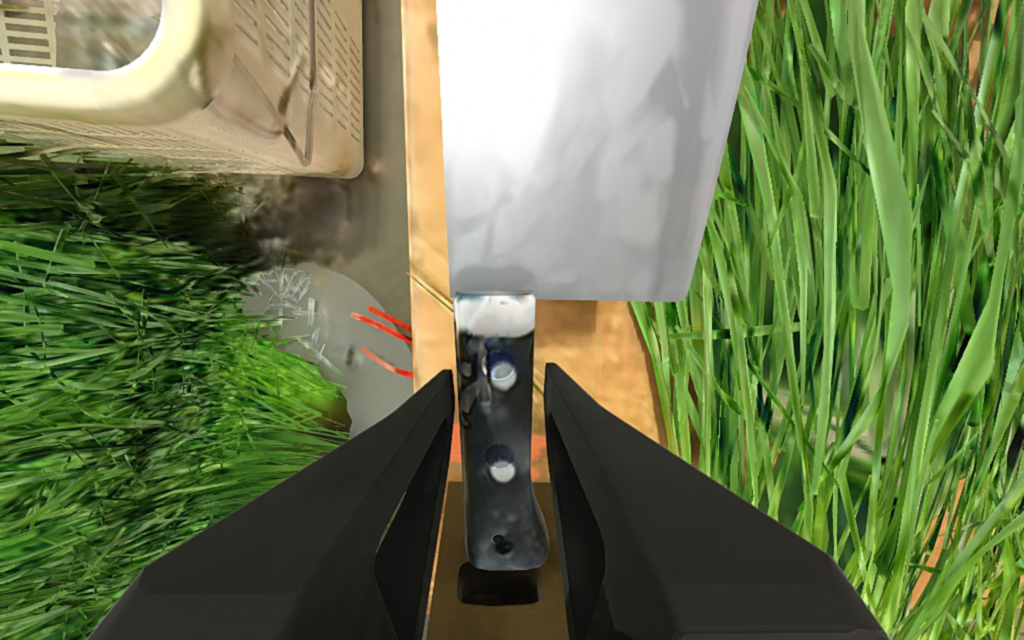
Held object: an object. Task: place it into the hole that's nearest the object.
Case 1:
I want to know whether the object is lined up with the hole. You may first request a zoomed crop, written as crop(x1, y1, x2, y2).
crop(360, 270, 730, 640)
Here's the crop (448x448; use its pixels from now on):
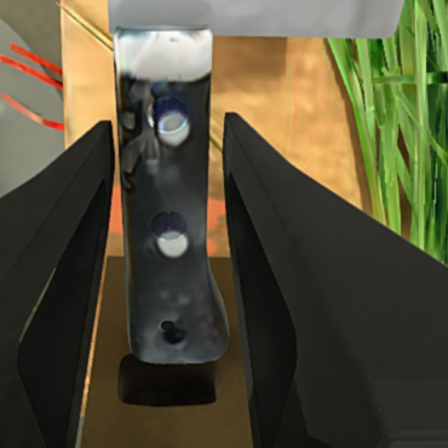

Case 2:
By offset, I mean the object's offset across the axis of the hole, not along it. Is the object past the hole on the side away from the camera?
Yes

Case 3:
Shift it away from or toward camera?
Toward

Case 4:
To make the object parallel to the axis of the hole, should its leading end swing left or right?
Right

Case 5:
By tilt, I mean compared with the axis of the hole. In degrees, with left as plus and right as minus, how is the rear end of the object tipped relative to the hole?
-2.5°

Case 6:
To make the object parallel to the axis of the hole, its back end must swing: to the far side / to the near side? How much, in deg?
Near side, 12.3°

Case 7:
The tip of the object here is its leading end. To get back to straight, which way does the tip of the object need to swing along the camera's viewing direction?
Away from the camera

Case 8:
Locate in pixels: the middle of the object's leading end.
(171, 352)

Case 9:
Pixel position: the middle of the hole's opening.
(169, 378)

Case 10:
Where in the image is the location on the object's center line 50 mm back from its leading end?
(187, 217)

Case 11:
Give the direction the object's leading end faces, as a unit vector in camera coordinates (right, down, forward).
[-0.10, 0.94, 0.33]

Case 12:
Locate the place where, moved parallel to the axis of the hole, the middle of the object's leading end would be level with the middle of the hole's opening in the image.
(170, 371)
